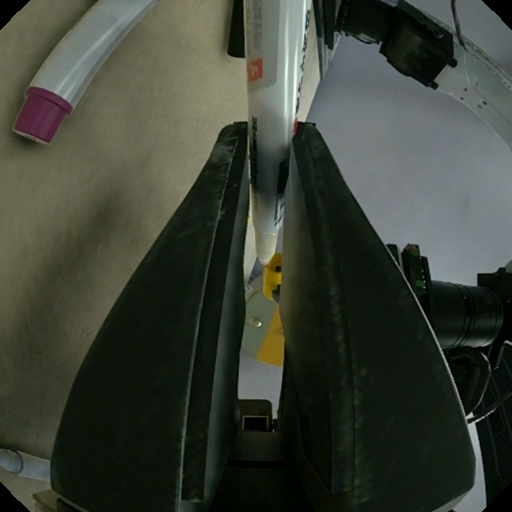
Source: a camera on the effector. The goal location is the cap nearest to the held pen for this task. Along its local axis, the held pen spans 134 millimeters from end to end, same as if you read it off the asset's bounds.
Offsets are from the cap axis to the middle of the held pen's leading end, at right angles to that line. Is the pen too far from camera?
No
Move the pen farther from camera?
Yes
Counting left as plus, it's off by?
6.1 mm
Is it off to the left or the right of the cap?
left
